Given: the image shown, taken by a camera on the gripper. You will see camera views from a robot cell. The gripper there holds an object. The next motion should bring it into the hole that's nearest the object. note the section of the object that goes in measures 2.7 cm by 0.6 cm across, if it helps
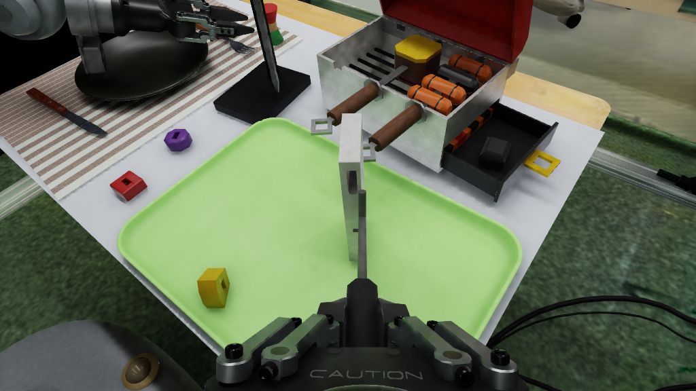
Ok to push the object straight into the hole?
No. Swing the object's back end 25° to the far side, pivoting on its leading end. Shift the object 8.6 mm left and 9.5 mm to the near side. Then push it straight in.

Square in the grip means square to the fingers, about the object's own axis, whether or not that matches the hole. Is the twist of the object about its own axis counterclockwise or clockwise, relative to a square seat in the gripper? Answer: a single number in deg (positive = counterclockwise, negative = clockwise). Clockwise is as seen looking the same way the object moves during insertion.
+1
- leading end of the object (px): [362, 204]
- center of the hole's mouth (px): [352, 182]
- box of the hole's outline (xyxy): [346, 170, 357, 194]
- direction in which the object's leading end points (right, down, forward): [0.03, -0.44, 0.90]
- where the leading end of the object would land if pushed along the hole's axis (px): [362, 190]
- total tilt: 25°
